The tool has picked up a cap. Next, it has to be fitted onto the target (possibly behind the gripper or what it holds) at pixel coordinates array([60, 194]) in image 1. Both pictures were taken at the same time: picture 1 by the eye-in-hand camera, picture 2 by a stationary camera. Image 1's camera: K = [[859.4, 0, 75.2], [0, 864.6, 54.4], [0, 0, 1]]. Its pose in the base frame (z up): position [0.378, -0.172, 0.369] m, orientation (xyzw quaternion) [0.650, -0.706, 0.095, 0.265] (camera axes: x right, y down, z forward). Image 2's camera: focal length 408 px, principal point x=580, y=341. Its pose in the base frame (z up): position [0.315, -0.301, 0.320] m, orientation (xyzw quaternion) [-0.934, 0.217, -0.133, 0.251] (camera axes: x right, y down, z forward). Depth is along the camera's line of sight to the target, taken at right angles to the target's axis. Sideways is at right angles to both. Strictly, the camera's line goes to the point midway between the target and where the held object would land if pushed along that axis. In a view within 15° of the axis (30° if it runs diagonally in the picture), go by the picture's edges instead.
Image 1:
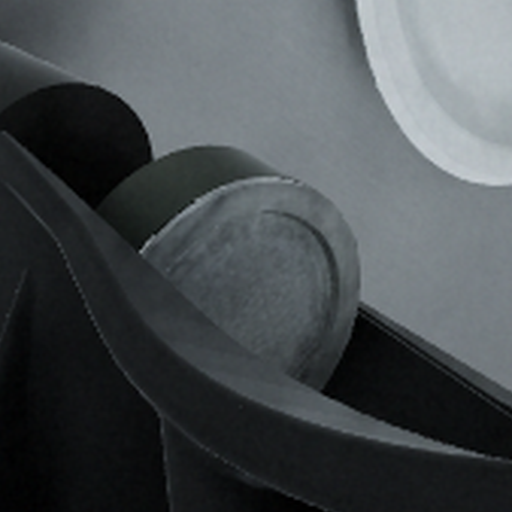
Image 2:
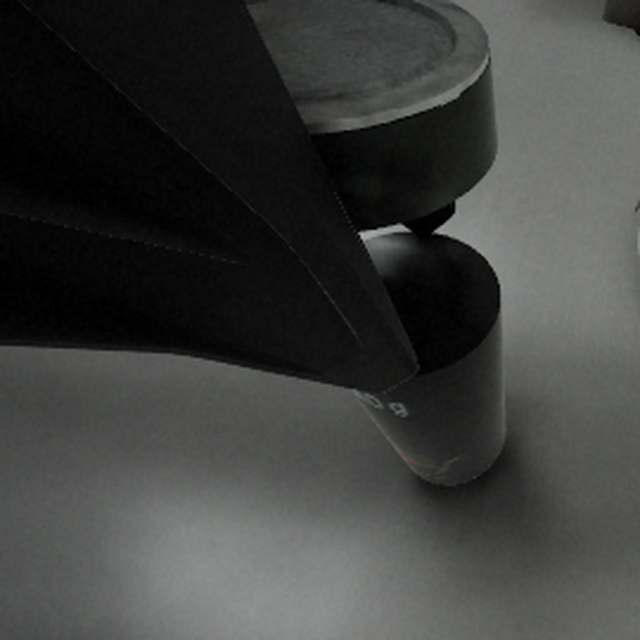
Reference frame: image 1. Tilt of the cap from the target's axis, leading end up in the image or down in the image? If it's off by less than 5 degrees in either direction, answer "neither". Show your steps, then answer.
Leading end at x=185, y=282
10 mm back along its center line: x=228, y=318
If it were straight, that would be at x=232, y=315
The difference has a component of 4.9 px down in the image
At about 7.8 px/mm, that's 4.9 / 7.8 = 0.6 mm
Its rear end leans asin(0.6 / 10) = 3° that way, so its leading end points up in the image
=> neither
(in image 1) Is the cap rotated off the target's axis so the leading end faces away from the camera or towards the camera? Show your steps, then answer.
If it were straight, the cap would be seen about 46° from end-on
It's seen about 44° from end-on
Its rear end leans 46 - 44 = 2° towards the camera, so its leading end points away from the camera
=> Away
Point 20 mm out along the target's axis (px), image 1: x=122, y=239
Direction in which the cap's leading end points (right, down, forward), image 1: [-0.44, -0.24, 0.86]
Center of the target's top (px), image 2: x=407, y=296
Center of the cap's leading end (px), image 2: x=355, y=139
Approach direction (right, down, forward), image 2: [-0.14, 0.53, 0.84]
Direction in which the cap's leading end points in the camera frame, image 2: [-0.09, 0.57, 0.82]
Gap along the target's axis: 36.3 mm
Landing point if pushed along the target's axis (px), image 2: x=409, y=296
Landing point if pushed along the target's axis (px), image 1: x=60, y=192
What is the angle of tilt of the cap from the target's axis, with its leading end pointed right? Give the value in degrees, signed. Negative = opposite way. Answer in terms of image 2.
2
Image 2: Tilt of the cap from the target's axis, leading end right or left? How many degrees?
Right, 2 degrees
